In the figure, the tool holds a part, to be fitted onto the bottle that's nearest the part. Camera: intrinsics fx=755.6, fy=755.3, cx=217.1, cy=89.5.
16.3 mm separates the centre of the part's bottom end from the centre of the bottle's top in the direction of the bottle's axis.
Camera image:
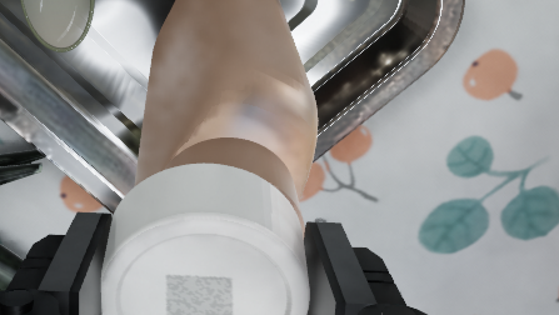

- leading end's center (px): (205, 244)
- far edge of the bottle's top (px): (232, 303)
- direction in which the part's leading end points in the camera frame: [0.00, -0.45, 0.89]
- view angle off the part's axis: 39°
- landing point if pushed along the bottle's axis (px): (204, 203)
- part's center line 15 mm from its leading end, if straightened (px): (206, 289)
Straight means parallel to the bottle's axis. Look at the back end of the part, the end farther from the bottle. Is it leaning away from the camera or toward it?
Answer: Away
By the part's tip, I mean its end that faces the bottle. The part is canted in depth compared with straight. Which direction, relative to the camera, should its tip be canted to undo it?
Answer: Away from the camera
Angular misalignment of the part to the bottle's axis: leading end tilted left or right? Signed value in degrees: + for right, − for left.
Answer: 2
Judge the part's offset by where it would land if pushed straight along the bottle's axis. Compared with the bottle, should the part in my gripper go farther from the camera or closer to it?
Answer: It should go farther from the camera.
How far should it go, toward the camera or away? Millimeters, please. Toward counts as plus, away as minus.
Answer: -10.8 mm
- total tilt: 4°
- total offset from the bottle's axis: 12.1 mm
